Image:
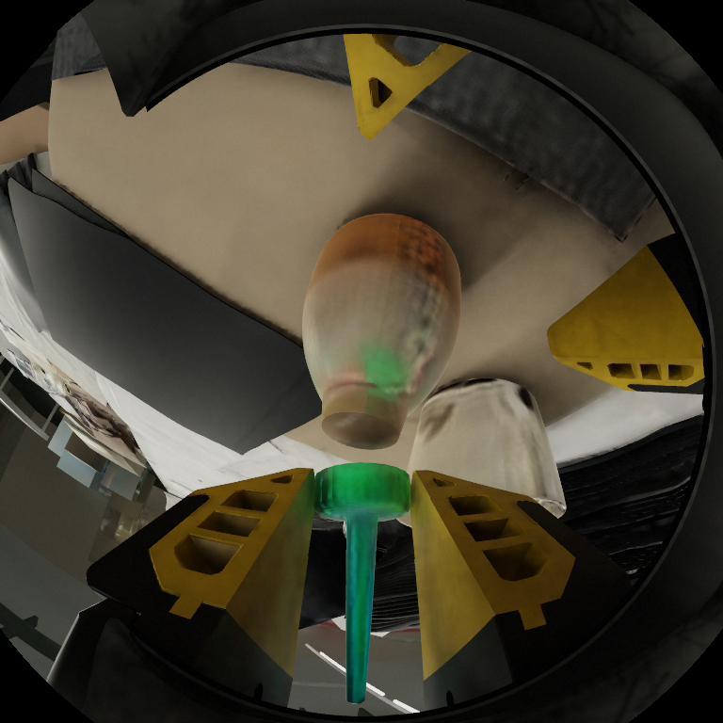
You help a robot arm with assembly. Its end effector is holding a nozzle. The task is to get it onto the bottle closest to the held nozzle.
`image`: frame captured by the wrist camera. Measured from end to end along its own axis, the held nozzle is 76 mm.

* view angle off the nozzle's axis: 71°
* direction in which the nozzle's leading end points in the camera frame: [0.00, -0.76, 0.65]
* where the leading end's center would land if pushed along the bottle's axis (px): (366,453)
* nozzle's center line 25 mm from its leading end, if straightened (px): (348,551)
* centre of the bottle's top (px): (359,433)
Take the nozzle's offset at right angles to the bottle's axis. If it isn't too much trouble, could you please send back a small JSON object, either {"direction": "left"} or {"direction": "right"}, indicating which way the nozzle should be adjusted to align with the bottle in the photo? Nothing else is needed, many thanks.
{"direction": "left"}
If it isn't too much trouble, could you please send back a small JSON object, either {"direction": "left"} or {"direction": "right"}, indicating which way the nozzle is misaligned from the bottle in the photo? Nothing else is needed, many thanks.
{"direction": "right"}
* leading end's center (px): (362,478)
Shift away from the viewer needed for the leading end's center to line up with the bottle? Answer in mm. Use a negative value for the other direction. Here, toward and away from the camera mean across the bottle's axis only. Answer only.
-15.1
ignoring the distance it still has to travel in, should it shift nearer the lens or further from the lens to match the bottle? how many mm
nearer the lens, 15.1 mm
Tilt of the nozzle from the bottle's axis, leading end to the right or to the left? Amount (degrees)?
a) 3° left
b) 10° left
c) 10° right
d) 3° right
b
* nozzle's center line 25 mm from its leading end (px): (362,552)
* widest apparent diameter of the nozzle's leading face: 96 px
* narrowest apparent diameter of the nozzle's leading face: 31 px
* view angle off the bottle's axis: 63°
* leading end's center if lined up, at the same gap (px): (354,461)
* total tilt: 10°
